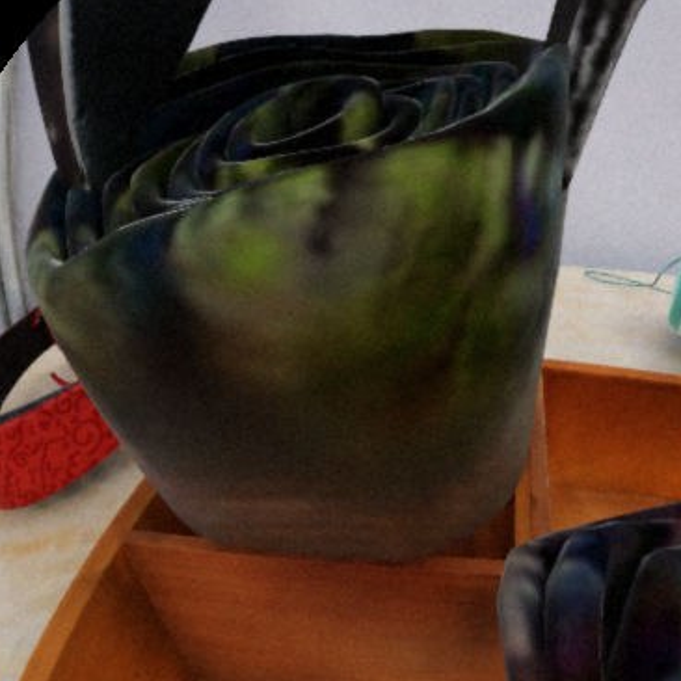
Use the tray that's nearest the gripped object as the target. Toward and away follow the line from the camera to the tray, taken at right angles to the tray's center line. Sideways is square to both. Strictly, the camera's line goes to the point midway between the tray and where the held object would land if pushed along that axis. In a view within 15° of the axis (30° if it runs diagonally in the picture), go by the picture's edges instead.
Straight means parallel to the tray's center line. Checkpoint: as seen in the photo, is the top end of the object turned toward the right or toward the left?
left

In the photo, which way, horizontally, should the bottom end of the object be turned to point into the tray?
Left

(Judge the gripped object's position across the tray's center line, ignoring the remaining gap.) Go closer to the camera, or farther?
Farther.

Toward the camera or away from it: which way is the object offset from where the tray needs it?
Toward

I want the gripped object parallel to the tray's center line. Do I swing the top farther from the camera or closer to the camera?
Farther
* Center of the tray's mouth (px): [359, 425]
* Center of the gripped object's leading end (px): [346, 380]
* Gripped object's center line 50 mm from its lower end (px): [307, 152]
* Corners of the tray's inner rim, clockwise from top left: [273, 352], [531, 365], [534, 562], [128, 531]
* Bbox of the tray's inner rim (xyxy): [128, 352, 534, 562]
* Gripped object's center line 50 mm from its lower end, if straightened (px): [350, 131]
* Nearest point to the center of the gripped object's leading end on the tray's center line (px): [355, 368]
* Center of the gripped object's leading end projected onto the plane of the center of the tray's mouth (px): [350, 438]
